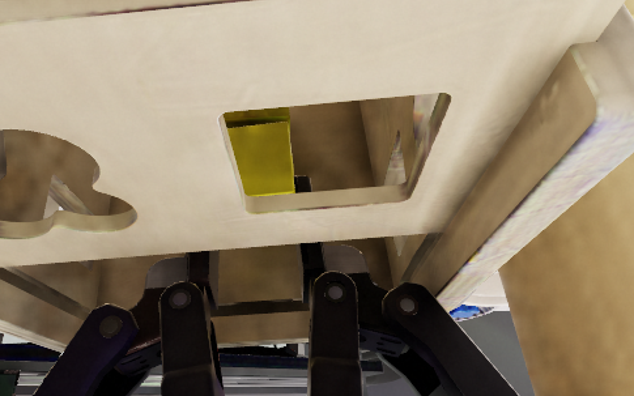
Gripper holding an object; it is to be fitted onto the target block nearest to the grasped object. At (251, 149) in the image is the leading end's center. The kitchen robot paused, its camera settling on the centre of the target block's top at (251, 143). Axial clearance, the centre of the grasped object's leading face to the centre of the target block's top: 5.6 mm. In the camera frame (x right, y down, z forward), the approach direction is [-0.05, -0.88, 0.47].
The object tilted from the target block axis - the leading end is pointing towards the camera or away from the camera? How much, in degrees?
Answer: away, 1°
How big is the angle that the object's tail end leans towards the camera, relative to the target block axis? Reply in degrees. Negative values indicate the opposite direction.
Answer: +1
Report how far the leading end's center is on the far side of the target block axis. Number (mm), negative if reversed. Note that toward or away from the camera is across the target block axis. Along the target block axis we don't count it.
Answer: -4.0
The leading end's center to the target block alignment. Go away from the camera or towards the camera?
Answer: away
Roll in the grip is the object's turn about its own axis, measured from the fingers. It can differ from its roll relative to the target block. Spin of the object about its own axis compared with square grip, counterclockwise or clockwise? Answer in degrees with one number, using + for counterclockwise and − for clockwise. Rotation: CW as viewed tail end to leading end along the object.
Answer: +6
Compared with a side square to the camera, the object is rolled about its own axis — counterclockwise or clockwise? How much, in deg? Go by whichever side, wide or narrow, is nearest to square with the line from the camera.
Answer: counterclockwise, 7°
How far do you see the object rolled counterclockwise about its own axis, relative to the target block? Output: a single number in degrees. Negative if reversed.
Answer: +6
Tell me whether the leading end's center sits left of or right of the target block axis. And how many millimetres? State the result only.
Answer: left, 0.2 mm
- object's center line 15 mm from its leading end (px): (252, 185)
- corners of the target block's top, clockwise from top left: (207, 121), (290, 117), (288, 162), (217, 165)
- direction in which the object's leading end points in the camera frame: [-0.06, -0.88, 0.48]
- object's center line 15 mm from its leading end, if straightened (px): (252, 185)
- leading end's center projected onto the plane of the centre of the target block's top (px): (250, 137)
